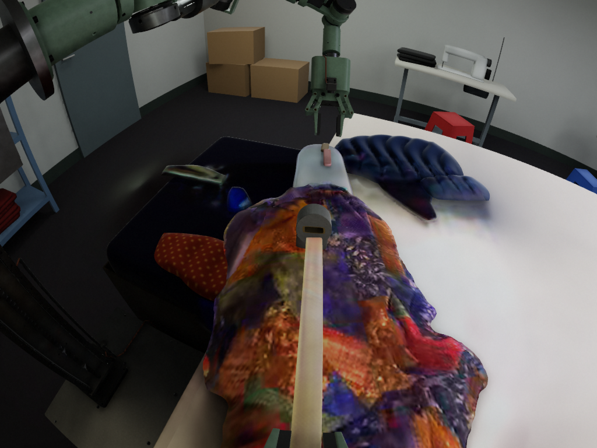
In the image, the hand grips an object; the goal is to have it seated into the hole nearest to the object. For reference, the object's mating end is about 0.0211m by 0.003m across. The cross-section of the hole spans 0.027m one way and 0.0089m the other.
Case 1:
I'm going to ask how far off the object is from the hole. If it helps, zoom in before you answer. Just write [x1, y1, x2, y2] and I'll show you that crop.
[260, 190, 360, 290]
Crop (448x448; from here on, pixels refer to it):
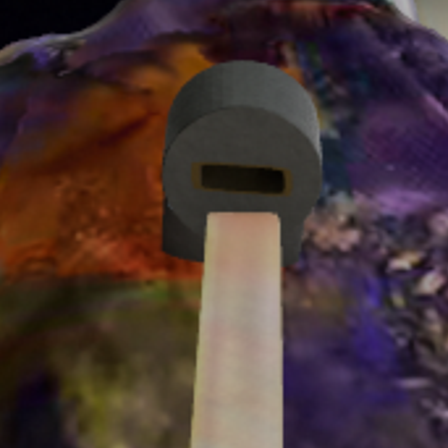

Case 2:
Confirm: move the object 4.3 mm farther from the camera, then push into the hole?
Not yet. Turn the object 3 degrees clockwise, as seen from its back end. Then make that move, and slide it straight in.

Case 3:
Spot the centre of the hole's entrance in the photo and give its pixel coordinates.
(241, 178)

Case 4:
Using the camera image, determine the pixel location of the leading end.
(244, 215)

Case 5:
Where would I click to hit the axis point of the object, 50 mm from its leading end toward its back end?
(240, 318)

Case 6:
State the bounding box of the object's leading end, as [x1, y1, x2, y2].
[209, 210, 279, 220]

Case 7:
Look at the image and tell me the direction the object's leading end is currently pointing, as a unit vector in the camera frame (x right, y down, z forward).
[0.06, -0.49, 0.87]

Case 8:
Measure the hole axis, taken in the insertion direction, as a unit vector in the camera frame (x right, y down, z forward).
[0.05, -0.48, 0.88]

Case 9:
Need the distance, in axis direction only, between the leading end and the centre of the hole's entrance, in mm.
28.6 mm

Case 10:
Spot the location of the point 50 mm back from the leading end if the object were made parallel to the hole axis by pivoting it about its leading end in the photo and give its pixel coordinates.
(243, 315)

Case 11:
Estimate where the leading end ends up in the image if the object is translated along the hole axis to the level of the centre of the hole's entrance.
(244, 166)
